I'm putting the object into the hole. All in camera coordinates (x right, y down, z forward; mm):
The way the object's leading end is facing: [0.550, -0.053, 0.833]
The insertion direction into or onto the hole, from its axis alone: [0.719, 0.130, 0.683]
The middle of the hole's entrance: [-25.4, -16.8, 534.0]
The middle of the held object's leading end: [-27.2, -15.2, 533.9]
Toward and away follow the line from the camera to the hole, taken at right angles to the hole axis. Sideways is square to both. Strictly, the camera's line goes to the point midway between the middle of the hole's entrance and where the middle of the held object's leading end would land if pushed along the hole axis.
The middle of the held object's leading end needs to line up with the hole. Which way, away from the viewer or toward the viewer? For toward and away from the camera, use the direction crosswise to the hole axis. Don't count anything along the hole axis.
toward
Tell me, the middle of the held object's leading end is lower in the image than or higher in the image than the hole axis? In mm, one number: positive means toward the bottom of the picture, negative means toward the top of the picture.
+2.0
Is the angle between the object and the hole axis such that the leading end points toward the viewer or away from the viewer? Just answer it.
away
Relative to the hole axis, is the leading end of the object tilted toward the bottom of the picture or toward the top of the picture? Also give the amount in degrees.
up, 8°
